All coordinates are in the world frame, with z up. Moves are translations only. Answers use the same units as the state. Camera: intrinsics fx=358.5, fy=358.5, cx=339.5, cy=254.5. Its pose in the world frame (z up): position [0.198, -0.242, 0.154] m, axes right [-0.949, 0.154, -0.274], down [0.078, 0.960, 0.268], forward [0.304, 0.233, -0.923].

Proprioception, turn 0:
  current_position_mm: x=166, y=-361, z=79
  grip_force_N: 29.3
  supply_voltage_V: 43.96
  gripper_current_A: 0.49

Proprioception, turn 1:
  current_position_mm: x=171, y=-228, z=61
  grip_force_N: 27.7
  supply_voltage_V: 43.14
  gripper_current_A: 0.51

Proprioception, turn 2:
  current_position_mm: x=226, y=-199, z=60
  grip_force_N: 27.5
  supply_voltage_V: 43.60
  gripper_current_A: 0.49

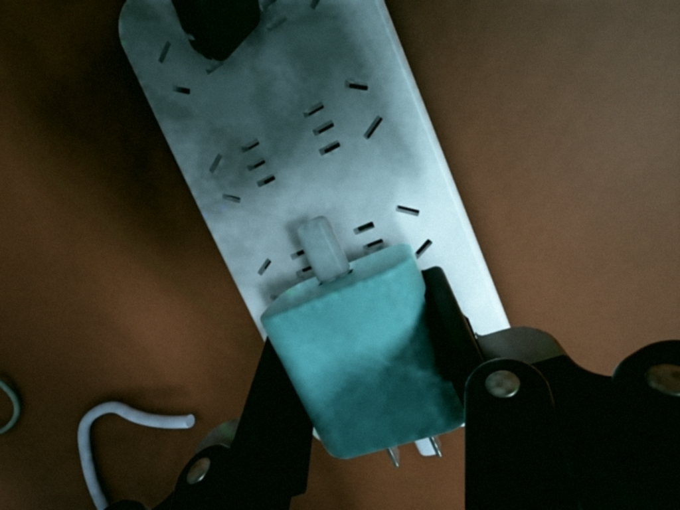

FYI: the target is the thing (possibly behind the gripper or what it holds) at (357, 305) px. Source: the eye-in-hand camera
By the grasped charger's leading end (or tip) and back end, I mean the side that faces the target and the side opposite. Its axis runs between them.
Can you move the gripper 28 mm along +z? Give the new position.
x=226, y=-199, z=88
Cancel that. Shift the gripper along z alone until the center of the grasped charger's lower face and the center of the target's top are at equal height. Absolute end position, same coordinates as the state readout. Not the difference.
x=226, y=-199, z=48
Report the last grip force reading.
27.5 N
